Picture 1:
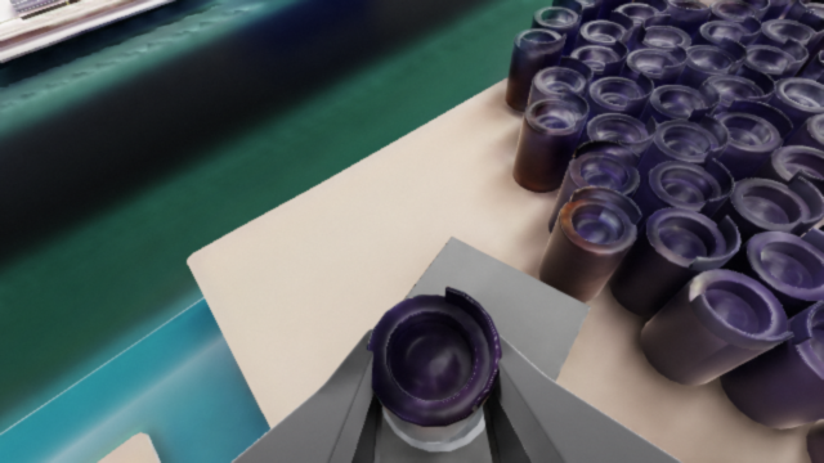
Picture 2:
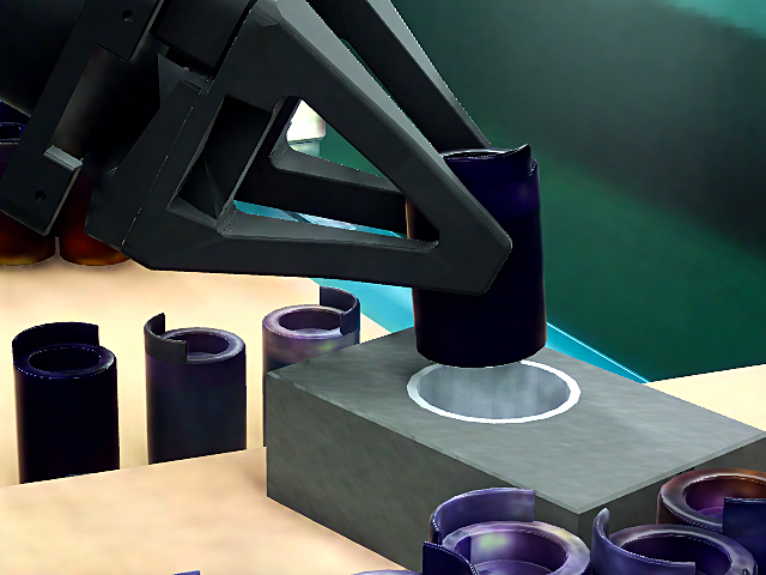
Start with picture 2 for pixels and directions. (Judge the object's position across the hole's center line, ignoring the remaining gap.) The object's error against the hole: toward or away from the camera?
Away
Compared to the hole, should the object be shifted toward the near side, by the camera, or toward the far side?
Toward the near side, 2.8 mm.
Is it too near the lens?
No
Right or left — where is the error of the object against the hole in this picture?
Left
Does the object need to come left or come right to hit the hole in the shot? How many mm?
Right, 3.1 mm
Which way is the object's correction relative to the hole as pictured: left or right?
Right
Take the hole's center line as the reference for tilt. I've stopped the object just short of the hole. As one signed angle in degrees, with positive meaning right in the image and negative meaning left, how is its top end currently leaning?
-5°
